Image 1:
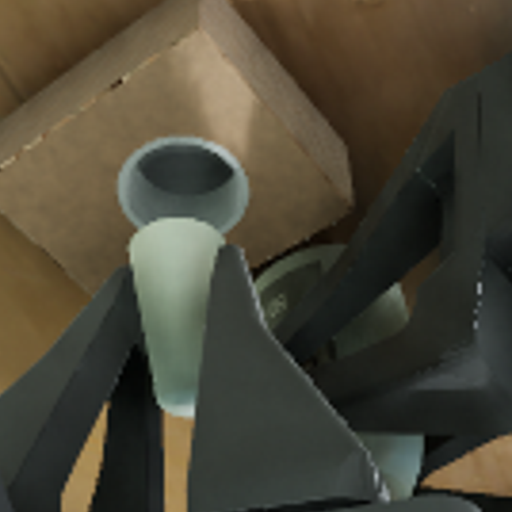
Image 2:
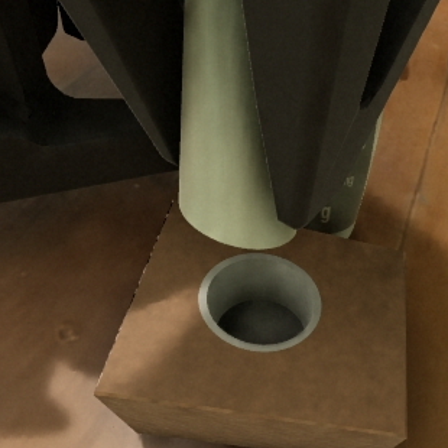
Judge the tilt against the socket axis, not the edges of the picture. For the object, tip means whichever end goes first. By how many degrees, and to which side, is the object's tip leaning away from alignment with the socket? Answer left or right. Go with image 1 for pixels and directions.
5 degrees, left

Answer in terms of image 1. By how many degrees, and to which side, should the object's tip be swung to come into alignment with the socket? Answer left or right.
5 degrees, right

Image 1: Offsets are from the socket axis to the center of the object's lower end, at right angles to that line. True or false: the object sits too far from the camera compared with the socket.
False

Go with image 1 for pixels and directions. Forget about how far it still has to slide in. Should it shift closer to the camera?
No

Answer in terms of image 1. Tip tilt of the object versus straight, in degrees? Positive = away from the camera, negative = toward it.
-12°

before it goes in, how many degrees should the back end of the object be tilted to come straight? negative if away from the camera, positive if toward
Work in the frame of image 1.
+12°

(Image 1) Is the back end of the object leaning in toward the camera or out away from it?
away
